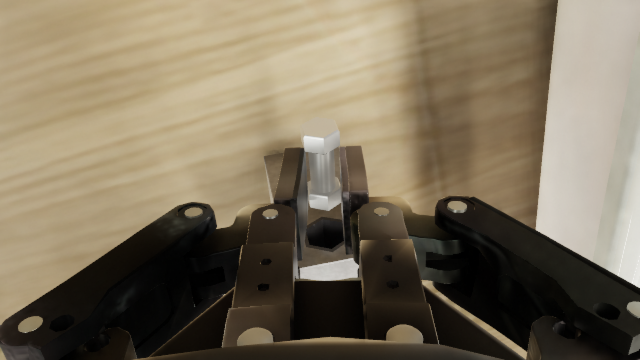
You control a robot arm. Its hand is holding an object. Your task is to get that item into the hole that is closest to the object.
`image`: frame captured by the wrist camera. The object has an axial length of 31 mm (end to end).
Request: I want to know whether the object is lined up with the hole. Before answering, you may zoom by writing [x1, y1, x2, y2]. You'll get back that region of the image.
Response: [250, 100, 440, 290]
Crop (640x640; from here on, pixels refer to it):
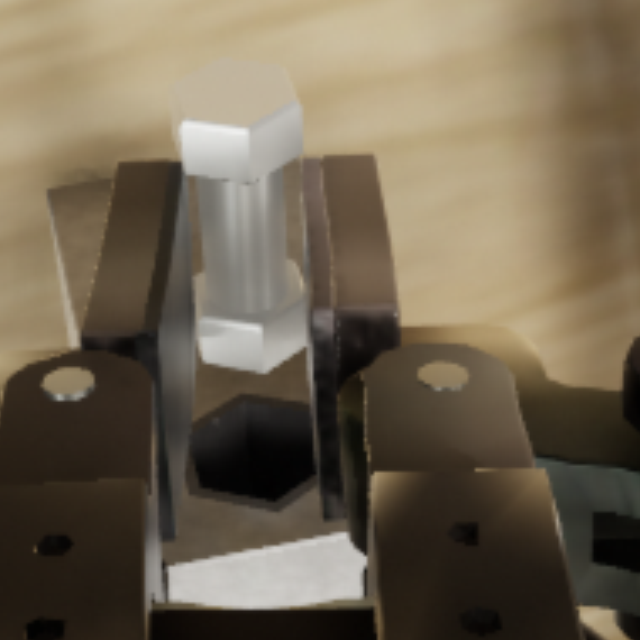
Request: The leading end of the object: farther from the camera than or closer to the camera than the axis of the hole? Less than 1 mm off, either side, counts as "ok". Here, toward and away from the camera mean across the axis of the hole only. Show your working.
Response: Leading end at (251, 336), hole at (259, 450)
Gap along the axis ≈ 10.2 mm
Pushed straight in, it lands at (257, 407)
Its miss has a component of 42.4 px farther from the camera
Scale that way ≈ 6.31 px/mm
Offset = 42.4 / 6.31 = 6.7 mm
=> Farther
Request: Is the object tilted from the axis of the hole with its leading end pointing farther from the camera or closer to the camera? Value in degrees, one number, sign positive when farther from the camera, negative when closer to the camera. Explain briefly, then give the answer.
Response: If it were straight, the object would be seen about 50° from end-on
It's seen about 49° from end-on
Its rear end leans 50 - 49 = 1° closer to the camera, so its leading end points farther from the camera
=> 1
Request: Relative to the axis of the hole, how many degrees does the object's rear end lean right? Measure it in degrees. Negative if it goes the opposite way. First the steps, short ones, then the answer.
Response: Leading end at (251, 336)
30 mm back along its center line: (234, 101)
If it were straight, that would be at (233, 98)
The difference has a component of 0.8 px right
At about 10.38 px/mm, that's 0.8 / 10.38 = 0.1 mm
Its rear end leans asin(0.1 / 30) = 0° that way
=> 0
